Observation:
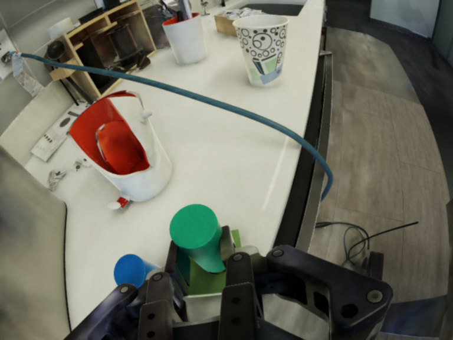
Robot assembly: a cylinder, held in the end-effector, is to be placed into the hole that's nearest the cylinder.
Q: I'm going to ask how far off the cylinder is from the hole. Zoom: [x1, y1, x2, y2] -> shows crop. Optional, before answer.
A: [160, 210, 260, 310]
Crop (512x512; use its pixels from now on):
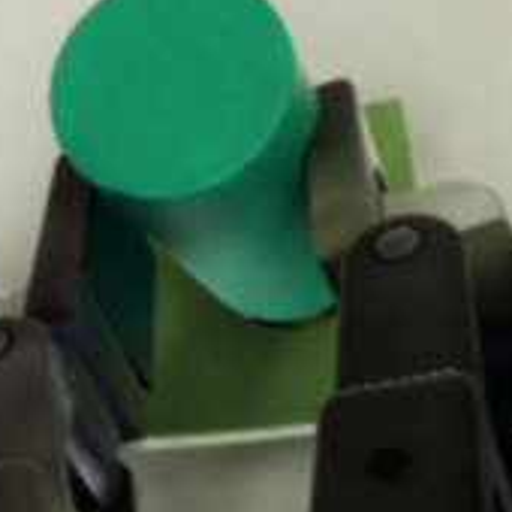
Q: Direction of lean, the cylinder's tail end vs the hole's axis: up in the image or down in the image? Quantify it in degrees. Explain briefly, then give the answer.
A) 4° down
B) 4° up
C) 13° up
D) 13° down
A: Leading end at [283, 234]
50 mm back along its center line: [193, 114]
If it were straight, that would be at [195, 140]
The difference has a component of 27.2 px up in the image
At about 7.75 px/mm, that's 27.2 / 7.75 = 3.5 mm
Its tail end leans asin(3.5 / 50) = 4° that way, so its leading end points down in the image
So: B
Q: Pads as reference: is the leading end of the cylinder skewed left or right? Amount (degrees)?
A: right, 1°
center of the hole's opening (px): [291, 240]
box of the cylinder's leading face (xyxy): [195, 150, 374, 321]
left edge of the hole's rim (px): [203, 241]
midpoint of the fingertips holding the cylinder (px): [233, 176]
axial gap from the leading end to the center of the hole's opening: 6.0 mm
